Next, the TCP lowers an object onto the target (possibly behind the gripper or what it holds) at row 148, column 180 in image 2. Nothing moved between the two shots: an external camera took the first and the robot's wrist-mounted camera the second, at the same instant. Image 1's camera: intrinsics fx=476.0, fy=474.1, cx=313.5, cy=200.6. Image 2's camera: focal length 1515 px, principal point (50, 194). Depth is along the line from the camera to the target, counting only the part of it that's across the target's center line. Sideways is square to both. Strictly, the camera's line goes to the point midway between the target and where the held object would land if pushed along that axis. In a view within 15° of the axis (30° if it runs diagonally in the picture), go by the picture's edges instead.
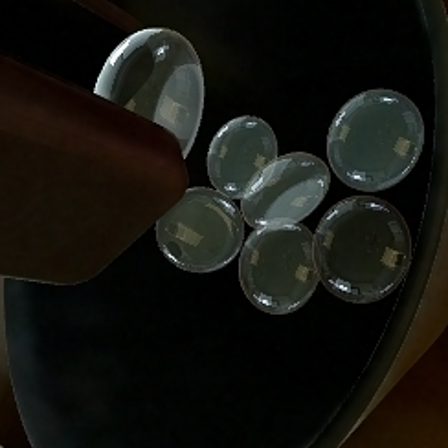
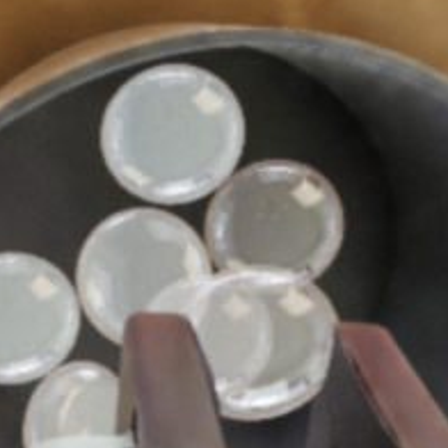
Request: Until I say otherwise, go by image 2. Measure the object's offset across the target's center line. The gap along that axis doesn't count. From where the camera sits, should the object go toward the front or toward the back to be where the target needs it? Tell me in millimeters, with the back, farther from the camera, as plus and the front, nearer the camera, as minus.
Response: -10 mm
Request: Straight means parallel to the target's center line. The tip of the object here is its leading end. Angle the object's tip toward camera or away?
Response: away
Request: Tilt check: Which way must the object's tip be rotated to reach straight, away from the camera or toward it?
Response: The tip must be rotated 6.3° away from the camera.
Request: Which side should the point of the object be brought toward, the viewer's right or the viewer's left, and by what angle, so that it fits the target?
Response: The viewer's left, 8.2°
